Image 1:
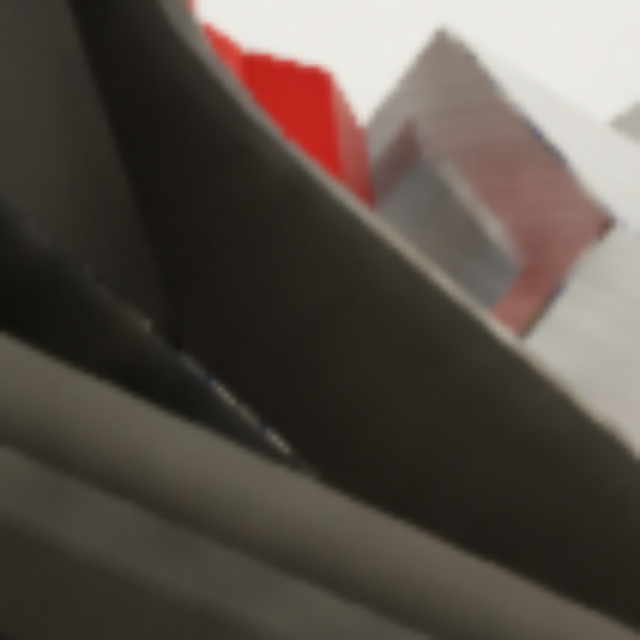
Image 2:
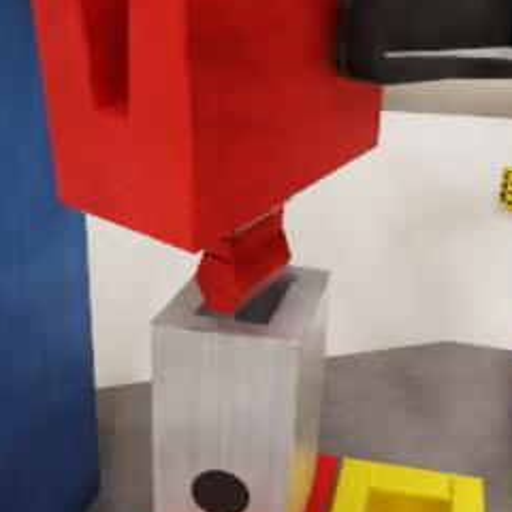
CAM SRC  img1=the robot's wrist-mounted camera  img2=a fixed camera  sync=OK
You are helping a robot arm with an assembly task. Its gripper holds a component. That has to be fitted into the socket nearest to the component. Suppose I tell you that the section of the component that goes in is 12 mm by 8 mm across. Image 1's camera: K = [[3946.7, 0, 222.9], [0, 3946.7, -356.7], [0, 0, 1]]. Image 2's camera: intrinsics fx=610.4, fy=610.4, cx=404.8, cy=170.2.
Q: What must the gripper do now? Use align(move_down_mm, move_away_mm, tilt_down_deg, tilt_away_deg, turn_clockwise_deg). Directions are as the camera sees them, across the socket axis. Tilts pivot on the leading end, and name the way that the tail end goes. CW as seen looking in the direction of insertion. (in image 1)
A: align(0.5, -3.1, 2, -5, -20)
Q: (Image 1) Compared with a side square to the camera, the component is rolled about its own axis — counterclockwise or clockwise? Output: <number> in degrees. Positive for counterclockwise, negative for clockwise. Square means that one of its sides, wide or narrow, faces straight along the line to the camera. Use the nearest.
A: -33
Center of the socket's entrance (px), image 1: (400, 273)
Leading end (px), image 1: (349, 231)
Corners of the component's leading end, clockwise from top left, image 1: (307, 182), (375, 123), (394, 282), (323, 342)
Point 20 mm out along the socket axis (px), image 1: (114, 105)
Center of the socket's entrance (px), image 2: (250, 293)
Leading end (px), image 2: (245, 292)
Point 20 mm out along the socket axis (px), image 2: (255, 169)
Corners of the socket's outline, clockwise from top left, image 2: (234, 267), (296, 276), (269, 323), (197, 312)
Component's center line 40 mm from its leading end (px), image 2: (243, 16)
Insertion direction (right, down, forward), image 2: [-0.11, 0.95, 0.31]
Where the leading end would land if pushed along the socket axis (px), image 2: (245, 303)
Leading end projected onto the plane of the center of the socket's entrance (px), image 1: (376, 246)
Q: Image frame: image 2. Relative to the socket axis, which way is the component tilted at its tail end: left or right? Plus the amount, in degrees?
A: Left, 2°
